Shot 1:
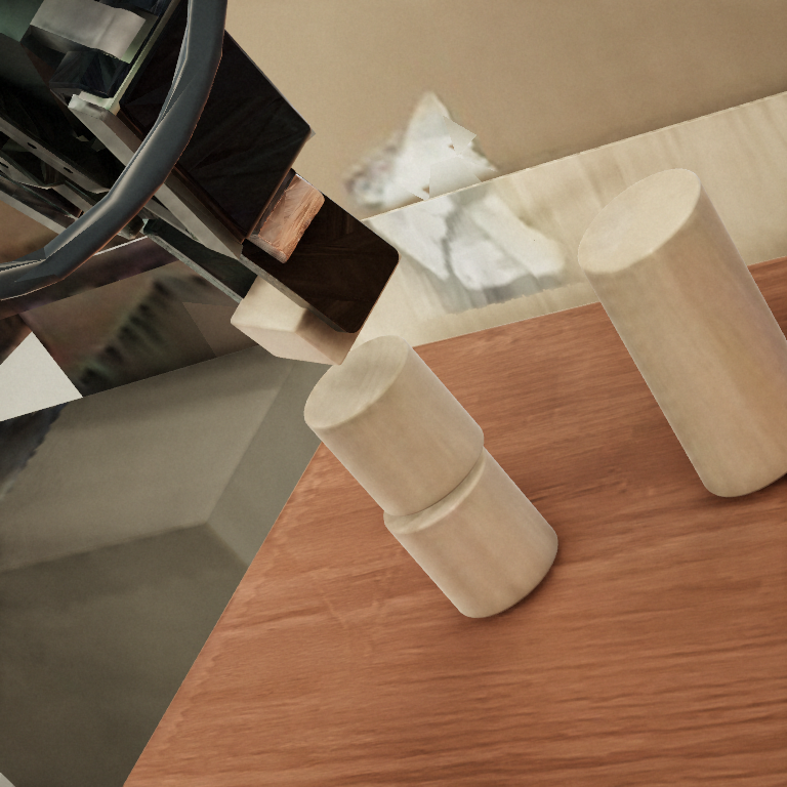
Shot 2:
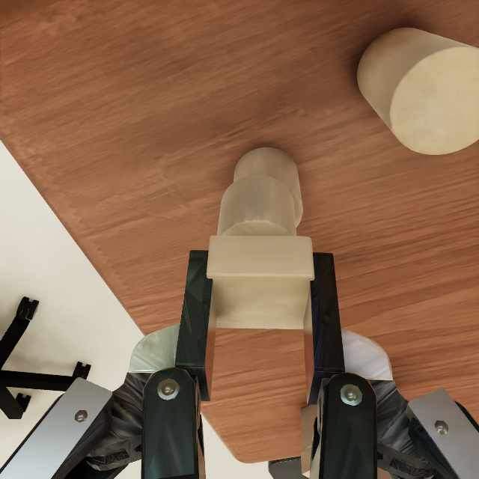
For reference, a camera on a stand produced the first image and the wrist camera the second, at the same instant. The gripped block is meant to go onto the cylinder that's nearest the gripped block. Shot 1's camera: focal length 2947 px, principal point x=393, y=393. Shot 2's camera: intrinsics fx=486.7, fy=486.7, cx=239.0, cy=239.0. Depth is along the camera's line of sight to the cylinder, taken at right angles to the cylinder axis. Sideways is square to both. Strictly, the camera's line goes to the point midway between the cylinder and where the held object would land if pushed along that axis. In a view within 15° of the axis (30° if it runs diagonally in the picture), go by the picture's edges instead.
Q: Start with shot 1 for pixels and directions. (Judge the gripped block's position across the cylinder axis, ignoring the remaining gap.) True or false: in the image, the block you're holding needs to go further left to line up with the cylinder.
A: True

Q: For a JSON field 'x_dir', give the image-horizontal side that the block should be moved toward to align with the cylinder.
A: left

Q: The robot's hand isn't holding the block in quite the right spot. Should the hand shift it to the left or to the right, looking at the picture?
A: It should shift it to the left.

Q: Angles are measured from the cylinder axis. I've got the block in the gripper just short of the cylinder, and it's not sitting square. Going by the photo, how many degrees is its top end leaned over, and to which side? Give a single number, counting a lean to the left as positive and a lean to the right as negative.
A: 11°

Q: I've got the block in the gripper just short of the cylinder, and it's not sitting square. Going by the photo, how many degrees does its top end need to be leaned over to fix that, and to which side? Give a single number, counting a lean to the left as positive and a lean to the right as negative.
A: -11°

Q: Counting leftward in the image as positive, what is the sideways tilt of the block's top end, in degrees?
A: 11°

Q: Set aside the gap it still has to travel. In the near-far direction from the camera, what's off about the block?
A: It's too far from the camera.

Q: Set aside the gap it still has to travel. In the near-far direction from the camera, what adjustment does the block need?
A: Move it nearer the camera.

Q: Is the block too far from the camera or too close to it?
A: Too far from the camera, by 1.1 mm.

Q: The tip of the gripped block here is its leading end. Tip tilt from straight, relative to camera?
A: 4° away from the camera.
